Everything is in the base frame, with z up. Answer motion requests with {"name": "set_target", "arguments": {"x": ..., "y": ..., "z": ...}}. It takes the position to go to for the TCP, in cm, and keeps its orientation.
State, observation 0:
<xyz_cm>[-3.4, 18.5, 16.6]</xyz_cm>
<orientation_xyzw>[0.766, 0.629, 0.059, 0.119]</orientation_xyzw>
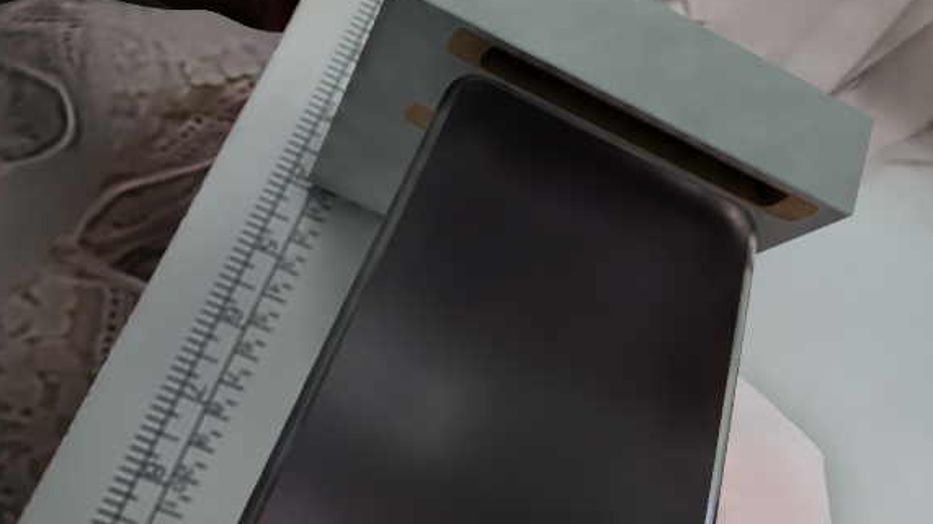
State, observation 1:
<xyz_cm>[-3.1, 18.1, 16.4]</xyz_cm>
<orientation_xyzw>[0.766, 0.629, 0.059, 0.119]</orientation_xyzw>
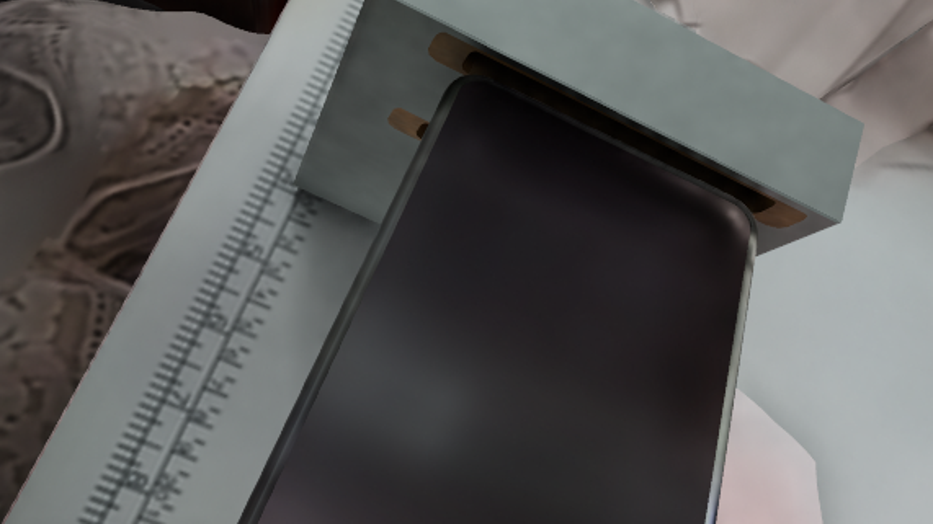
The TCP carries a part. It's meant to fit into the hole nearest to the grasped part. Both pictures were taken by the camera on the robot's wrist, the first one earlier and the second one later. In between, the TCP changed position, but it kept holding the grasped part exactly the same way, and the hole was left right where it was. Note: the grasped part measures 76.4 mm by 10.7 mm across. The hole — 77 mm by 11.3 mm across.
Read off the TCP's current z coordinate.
16.4
